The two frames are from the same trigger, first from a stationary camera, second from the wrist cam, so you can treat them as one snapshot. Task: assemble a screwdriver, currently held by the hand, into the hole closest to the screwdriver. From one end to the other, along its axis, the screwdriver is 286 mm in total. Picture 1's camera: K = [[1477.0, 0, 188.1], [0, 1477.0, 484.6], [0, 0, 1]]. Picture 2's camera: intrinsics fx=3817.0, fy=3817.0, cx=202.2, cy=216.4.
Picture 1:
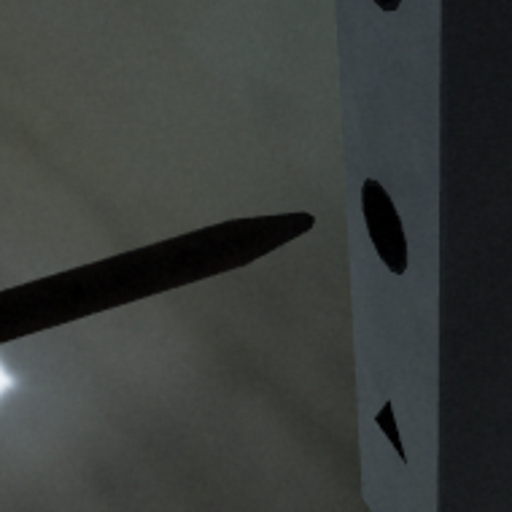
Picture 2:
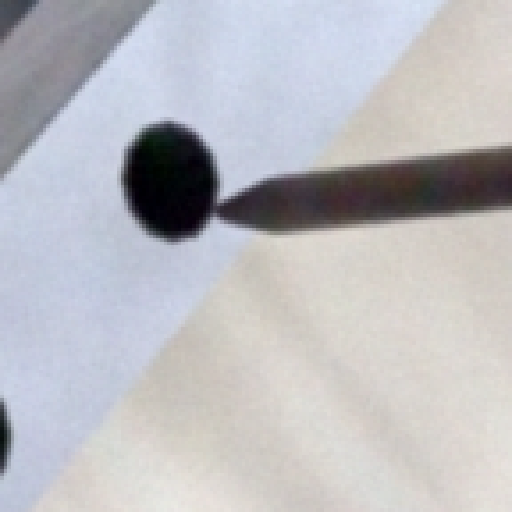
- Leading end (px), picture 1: (316, 217)
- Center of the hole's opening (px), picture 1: (384, 226)
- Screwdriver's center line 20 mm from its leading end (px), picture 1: (137, 274)
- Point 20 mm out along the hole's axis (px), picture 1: (209, 292)
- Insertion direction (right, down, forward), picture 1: [0.92, -0.36, 0.16]
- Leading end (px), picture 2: (219, 212)
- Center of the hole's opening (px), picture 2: (171, 182)
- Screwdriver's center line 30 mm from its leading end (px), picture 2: (428, 187)
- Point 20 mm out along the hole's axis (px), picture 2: (312, 154)
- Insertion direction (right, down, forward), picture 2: [-0.59, 0.11, 0.80]
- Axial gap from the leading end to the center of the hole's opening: 6 mm
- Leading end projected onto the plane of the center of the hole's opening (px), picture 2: (175, 220)
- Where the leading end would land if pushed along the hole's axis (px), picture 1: (372, 197)
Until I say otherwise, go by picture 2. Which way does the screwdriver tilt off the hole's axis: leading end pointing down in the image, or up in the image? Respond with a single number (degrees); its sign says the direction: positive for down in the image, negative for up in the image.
-1.7
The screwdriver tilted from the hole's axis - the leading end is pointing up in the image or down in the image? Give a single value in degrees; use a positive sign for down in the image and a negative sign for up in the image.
-1.7
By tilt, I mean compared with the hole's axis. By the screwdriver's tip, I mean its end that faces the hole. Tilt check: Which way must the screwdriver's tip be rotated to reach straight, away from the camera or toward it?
The tip must be rotated 3.7° toward the camera.
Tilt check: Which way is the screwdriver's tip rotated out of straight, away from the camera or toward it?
The tip is rotated 3.7° away from the camera.
